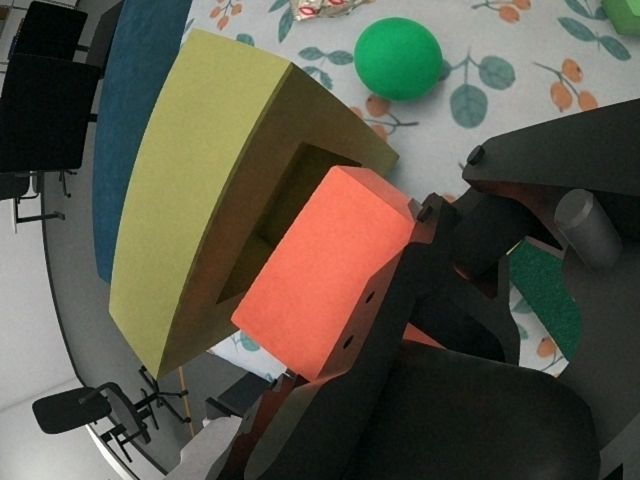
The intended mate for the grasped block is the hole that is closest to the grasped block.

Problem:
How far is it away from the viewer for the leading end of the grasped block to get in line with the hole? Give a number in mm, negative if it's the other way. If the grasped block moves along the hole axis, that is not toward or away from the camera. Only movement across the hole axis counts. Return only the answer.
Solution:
1.9
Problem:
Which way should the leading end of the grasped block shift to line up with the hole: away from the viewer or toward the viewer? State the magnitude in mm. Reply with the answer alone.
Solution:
1.9 mm away
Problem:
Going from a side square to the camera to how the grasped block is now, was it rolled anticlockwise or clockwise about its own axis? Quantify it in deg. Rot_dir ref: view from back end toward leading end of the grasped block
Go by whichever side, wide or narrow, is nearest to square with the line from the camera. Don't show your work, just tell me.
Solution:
23° anticlockwise
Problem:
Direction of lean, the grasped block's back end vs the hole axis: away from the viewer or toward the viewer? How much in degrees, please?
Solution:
8° away
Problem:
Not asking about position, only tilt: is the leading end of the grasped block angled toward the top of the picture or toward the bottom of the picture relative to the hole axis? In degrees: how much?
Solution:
0°
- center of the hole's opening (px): [297, 225]
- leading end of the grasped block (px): [307, 233]
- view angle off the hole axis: 70°
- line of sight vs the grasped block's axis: 81°
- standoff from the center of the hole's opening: 6.5 mm
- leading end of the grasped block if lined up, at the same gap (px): [307, 234]
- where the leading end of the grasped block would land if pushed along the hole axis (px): [296, 224]
